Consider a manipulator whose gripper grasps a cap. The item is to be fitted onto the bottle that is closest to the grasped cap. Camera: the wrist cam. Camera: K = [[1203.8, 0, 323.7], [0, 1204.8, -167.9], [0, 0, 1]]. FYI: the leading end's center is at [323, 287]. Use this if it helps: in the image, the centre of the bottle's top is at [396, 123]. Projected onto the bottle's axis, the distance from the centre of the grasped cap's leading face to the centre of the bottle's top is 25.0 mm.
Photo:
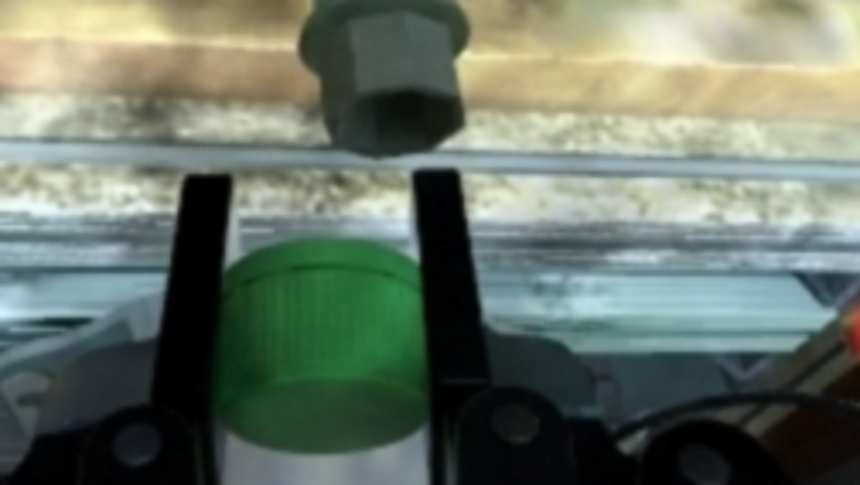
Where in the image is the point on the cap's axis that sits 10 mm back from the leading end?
[325, 368]
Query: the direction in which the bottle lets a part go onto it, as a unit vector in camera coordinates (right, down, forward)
[-0.09, -0.72, 0.69]
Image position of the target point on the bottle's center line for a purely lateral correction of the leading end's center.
[420, 296]
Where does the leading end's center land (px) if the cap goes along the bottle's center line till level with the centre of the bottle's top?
[308, 110]
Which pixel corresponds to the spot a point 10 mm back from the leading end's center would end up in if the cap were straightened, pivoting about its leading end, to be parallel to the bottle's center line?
[330, 369]
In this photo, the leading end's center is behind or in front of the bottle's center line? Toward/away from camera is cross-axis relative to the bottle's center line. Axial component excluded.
In front
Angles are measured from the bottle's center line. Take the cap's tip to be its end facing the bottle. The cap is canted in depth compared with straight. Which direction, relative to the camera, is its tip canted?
Away from the camera
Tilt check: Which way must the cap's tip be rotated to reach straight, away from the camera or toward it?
The tip must be rotated 2.7° toward the camera.
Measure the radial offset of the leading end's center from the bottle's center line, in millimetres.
13.6
